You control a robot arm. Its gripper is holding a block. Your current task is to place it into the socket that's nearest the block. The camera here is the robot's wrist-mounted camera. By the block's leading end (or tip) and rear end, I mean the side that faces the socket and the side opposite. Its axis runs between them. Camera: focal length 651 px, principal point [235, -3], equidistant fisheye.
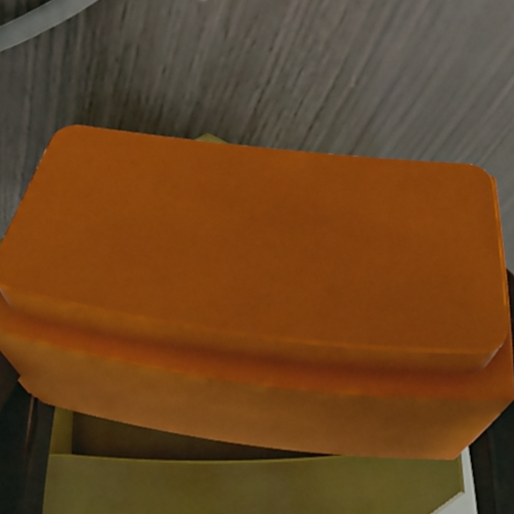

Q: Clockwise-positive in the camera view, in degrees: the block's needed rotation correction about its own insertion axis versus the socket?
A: -10.4°

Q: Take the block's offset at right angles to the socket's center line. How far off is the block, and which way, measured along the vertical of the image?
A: 2.3 mm toward the top

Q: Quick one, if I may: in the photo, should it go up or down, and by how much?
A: Down, 2.3 mm

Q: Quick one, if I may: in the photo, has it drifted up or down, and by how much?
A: Up, 2.3 mm

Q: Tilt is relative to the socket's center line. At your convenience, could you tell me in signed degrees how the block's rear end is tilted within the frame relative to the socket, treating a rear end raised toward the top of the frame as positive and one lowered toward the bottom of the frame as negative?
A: +15.0°

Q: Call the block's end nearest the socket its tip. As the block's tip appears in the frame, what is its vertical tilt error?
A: Tip tilted down

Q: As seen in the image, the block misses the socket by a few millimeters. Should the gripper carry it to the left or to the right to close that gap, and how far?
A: To the left, 9.8 mm

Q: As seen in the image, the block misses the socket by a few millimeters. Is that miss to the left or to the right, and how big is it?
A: To the right, 9.8 mm

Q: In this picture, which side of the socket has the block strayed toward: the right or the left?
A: It has strayed toward the right.
